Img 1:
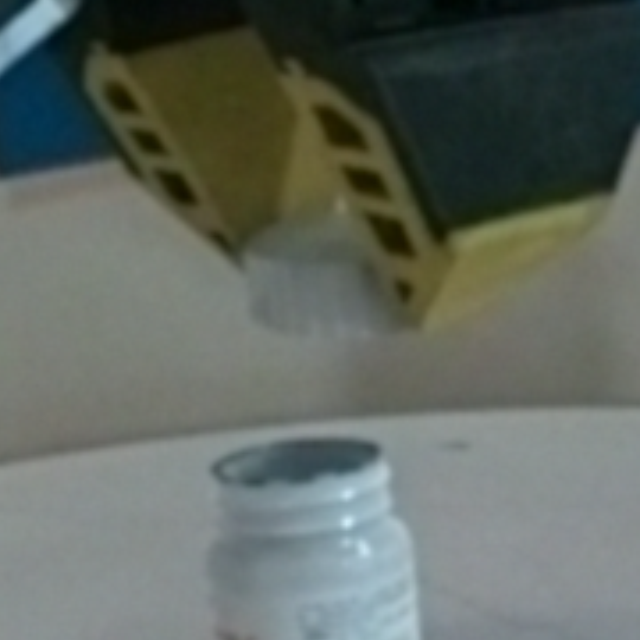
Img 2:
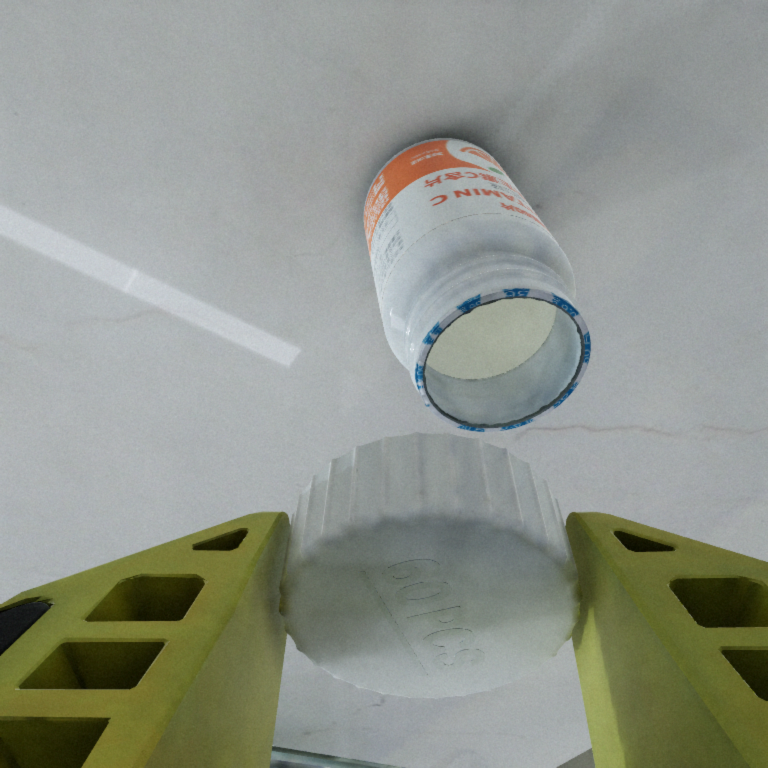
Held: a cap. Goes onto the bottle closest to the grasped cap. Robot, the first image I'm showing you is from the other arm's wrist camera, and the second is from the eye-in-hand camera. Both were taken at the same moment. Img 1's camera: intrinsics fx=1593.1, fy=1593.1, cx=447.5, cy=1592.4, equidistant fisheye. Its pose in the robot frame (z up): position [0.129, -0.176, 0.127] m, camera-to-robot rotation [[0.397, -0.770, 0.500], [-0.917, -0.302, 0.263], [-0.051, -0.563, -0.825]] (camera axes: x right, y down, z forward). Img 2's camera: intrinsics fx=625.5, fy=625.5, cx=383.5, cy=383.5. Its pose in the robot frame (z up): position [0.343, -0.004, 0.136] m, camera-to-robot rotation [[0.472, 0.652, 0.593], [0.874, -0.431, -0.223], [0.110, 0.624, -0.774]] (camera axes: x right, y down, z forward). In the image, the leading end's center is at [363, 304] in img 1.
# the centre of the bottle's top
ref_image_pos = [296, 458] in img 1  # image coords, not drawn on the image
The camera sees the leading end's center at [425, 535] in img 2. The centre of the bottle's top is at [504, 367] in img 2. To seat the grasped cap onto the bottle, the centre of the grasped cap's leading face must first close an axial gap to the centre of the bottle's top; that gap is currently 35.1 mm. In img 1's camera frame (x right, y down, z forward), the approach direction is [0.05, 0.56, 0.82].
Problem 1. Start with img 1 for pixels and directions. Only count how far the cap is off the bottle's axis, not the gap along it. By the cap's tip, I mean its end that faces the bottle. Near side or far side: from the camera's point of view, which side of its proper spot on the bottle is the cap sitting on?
Near side

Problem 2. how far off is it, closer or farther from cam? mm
closer, 15.3 mm

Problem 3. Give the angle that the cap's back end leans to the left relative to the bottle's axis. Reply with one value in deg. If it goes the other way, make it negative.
0

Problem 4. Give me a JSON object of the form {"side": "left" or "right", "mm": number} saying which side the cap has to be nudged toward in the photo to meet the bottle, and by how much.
{"side": "left", "mm": 15.7}

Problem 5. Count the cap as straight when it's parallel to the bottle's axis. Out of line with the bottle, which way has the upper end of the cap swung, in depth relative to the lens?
Toward the lens

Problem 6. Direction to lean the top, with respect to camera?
Away from the camera.
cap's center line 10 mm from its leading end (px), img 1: [360, 258]
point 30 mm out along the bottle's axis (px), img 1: [282, 324]
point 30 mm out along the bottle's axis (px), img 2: [552, 479]
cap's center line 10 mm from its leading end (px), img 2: [427, 588]
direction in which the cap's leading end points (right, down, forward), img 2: [0.02, -0.56, 0.83]
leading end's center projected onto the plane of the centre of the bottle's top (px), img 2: [397, 393]
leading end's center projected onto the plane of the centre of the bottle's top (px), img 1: [377, 468]
